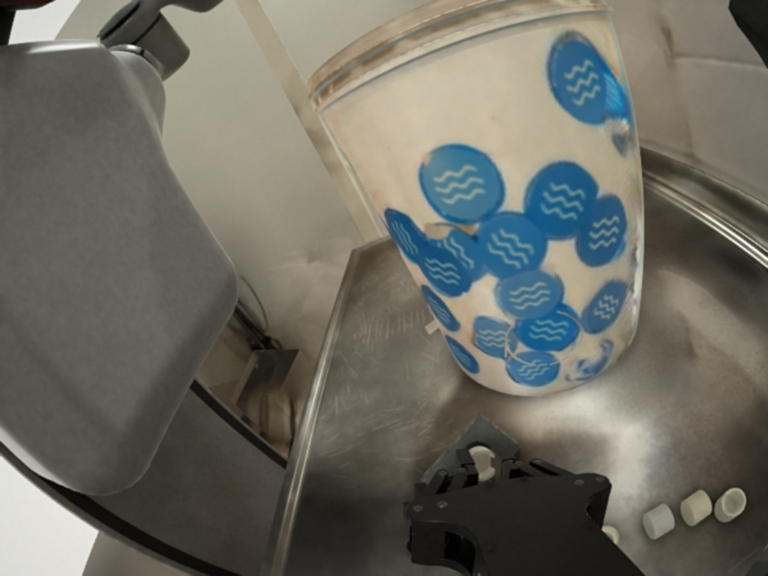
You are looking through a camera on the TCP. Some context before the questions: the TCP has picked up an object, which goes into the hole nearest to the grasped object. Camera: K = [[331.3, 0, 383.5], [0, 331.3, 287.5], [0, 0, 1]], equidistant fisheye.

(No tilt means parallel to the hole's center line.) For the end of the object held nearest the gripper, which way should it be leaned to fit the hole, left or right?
left
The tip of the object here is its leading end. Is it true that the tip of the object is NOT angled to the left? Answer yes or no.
no
